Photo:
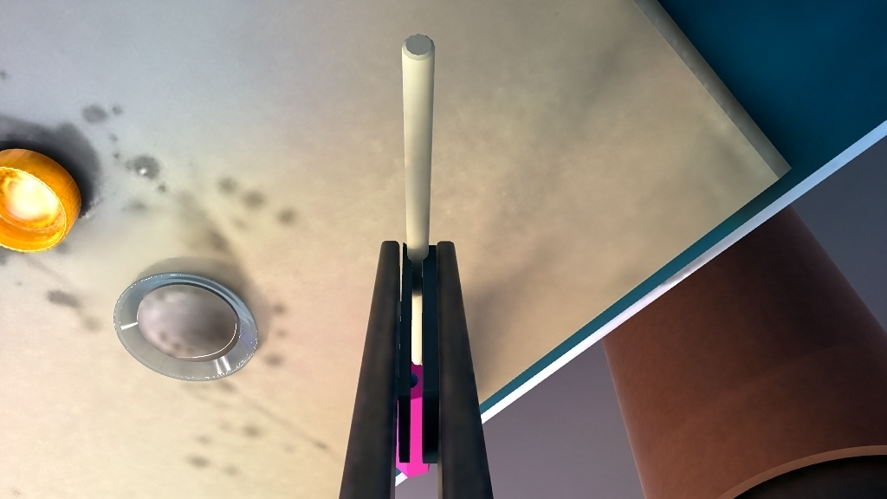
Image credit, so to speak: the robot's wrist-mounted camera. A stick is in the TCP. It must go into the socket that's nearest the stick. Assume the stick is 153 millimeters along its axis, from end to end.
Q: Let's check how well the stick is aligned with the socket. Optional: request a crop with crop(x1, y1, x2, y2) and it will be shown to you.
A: crop(360, 300, 470, 410)
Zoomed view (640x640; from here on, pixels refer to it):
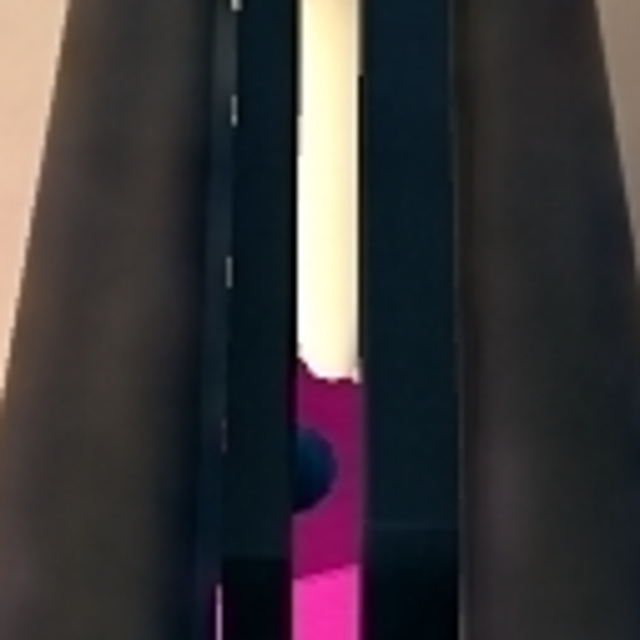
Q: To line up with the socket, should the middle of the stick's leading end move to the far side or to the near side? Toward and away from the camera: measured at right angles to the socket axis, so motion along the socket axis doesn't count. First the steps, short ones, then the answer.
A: Leading end at (332, 352), socket at (285, 469)
Gap along the axis ≈ 9.1 mm
Pushed straight in, it lands at (335, 436)
Its miss has a component of 30.5 px to the far side
Scale that way ≈ 15.66 px/mm
Offset = 30.5 / 15.66 = 1.9 mm
Final answer: Near side
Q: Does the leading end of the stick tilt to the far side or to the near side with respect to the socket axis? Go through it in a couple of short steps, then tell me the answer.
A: If it were straight, the stick would be seen about 31° from end-on
It's seen about 16° from end-on
Its back end leans 31 - 16 = 15° to the near side, so its leading end points to the far side
Final answer: Far side
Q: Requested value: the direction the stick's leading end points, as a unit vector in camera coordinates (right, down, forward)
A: [-0.03, 0.41, 0.91]
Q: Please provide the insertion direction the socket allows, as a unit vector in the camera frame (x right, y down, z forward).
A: [-0.01, 0.63, 0.77]
